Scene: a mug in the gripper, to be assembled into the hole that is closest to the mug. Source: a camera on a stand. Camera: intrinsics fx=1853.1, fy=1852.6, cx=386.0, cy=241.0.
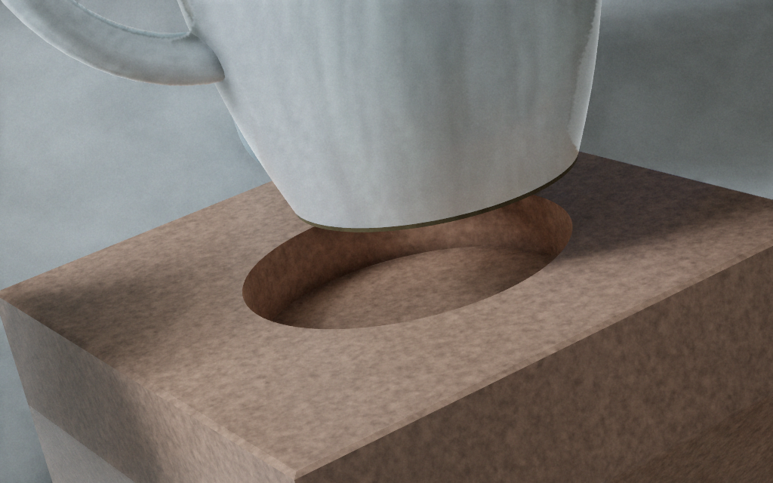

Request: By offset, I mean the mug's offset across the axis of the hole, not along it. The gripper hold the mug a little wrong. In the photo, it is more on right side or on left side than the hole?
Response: Right side

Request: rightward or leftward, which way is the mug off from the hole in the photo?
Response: rightward

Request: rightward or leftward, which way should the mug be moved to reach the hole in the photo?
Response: leftward

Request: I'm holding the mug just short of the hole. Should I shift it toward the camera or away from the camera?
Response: I should shift it toward the camera.

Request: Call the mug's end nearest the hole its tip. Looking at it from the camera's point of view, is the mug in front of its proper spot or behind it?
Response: behind
